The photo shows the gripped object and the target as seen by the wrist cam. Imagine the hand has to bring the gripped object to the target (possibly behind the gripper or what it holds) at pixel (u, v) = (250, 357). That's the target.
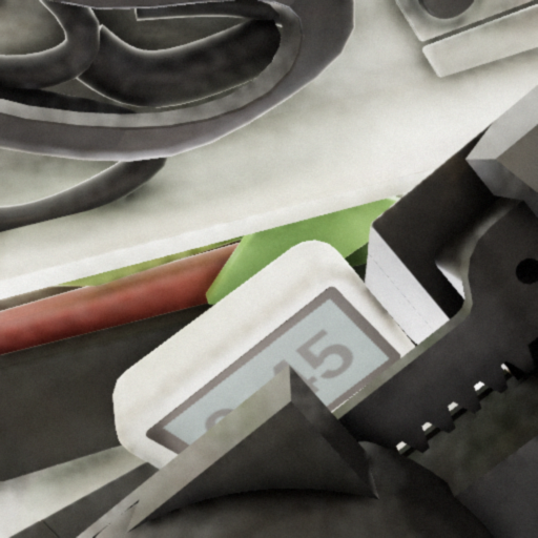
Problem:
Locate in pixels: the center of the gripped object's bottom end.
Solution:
(263, 359)
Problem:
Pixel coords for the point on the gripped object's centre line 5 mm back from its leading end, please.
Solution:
(268, 369)
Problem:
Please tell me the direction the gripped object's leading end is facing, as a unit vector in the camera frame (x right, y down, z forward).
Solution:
[-0.27, -0.45, 0.85]
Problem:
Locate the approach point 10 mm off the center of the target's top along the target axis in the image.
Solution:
(257, 376)
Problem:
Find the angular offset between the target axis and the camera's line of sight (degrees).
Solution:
40°
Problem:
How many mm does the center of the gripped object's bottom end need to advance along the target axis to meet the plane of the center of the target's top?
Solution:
20 mm
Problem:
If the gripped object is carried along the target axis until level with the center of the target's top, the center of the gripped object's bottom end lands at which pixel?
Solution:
(248, 320)
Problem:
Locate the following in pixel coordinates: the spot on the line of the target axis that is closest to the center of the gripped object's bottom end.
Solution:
(265, 397)
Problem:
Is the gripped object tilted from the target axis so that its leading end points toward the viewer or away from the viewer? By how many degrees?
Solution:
Away, 2°
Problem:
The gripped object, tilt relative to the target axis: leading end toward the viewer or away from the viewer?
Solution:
Away
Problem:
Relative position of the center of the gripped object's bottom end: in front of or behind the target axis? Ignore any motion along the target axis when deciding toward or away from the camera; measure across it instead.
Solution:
In front
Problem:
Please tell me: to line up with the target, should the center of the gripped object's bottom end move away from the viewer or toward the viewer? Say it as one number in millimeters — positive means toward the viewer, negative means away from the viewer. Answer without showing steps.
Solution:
-14
